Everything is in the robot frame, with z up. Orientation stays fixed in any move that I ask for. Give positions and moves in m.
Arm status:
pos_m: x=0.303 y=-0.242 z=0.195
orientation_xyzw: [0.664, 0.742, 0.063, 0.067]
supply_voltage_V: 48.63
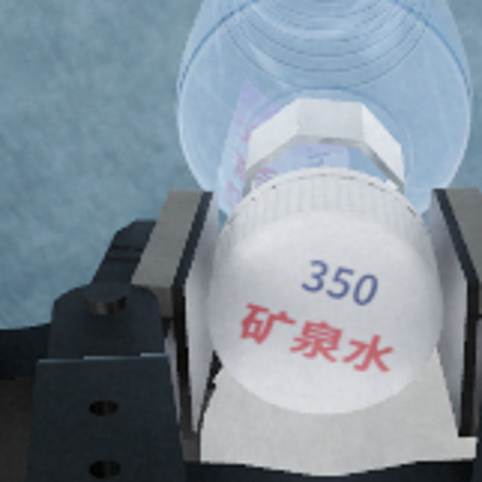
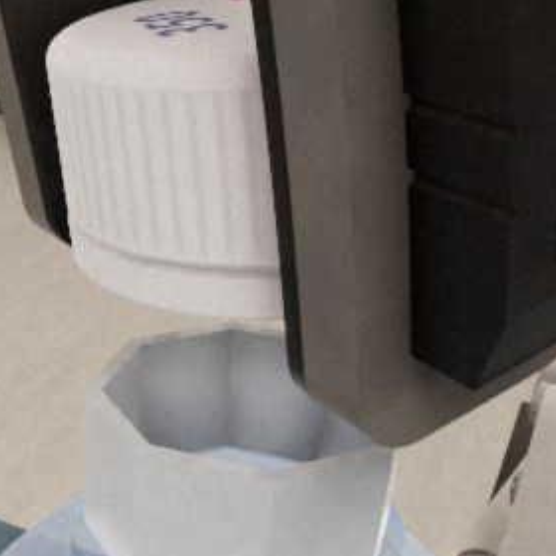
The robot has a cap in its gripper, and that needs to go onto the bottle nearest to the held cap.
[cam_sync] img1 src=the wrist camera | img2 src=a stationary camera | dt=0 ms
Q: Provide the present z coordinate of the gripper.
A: 0.195

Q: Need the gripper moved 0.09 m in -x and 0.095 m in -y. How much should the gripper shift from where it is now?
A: x=-0.090 y=-0.095 z=0.000

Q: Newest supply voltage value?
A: 48.63 V
